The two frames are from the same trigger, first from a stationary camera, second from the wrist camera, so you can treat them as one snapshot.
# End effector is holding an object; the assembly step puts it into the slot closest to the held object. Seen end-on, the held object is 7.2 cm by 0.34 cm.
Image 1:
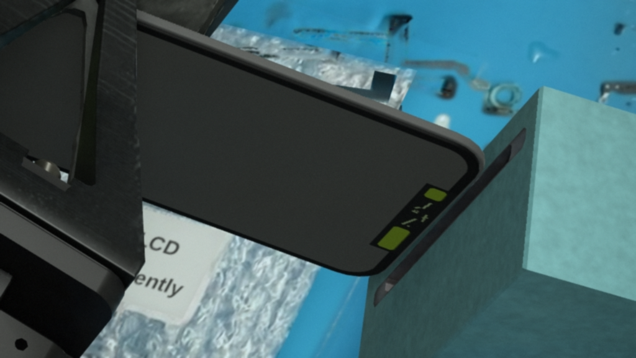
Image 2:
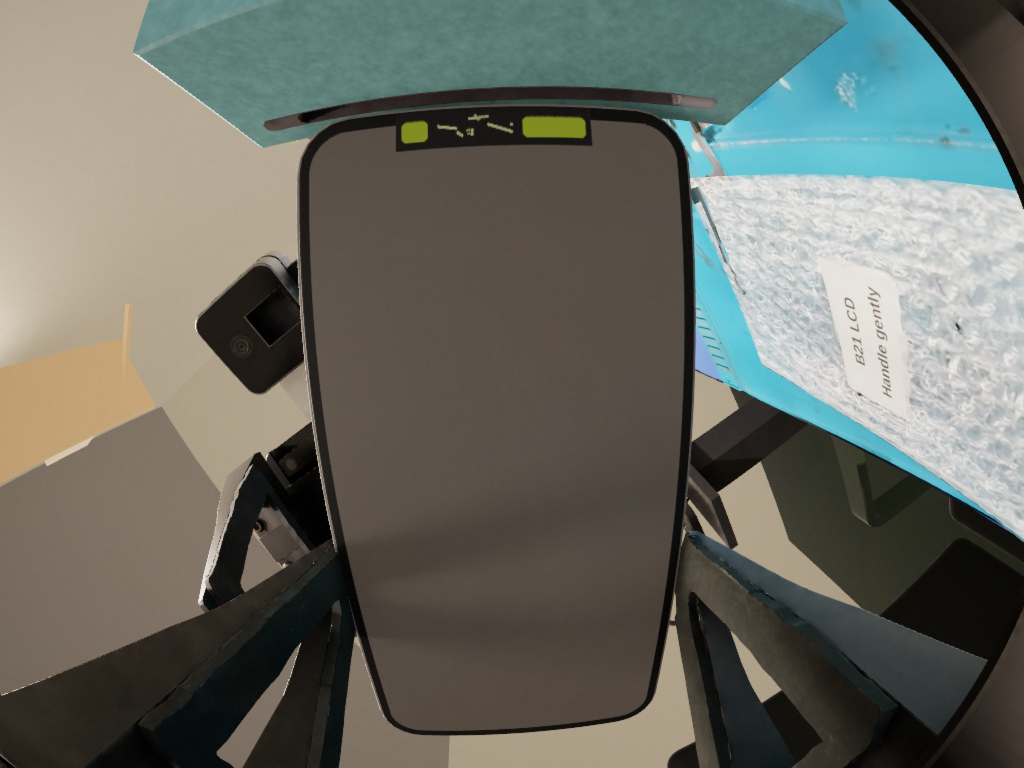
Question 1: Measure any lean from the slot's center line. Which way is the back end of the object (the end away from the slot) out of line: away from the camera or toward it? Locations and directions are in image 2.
Away from the camera
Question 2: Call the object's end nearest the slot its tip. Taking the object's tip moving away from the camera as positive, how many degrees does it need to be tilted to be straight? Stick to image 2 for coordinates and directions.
4°
